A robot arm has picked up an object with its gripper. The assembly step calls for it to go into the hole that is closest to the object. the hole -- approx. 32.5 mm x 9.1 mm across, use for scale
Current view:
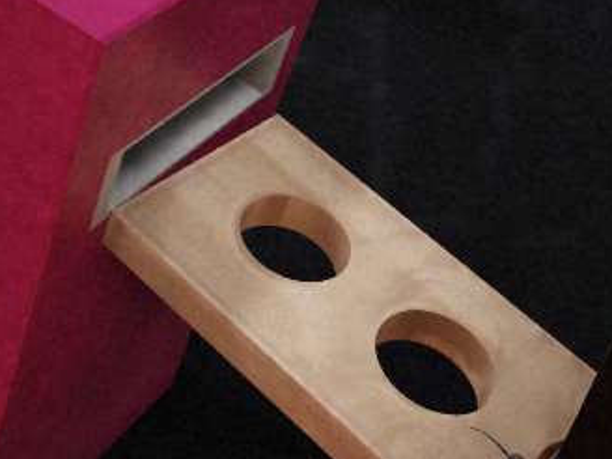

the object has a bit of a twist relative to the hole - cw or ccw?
ccw
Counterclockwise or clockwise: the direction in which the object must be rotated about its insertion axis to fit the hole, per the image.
clockwise
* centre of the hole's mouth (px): (200, 120)
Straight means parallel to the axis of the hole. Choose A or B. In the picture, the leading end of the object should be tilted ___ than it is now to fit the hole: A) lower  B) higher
A
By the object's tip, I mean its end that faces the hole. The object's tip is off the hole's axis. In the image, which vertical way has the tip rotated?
Up
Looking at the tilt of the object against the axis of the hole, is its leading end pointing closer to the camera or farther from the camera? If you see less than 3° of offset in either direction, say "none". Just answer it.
farther
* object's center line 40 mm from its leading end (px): (471, 414)
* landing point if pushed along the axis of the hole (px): (179, 164)
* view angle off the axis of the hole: 72°
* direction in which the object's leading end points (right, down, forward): [-0.71, -0.57, 0.41]
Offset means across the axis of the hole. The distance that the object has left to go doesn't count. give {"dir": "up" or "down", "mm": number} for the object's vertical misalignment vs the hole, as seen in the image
{"dir": "down", "mm": 5.4}
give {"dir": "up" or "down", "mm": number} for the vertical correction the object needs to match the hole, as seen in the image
{"dir": "up", "mm": 5.4}
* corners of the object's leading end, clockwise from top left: (109, 208), (277, 113), (265, 143), (98, 241)
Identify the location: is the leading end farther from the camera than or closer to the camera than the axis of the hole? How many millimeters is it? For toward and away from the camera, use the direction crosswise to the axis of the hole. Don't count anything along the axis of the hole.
farther, 2.8 mm
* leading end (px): (193, 173)
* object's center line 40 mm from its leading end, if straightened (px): (500, 379)
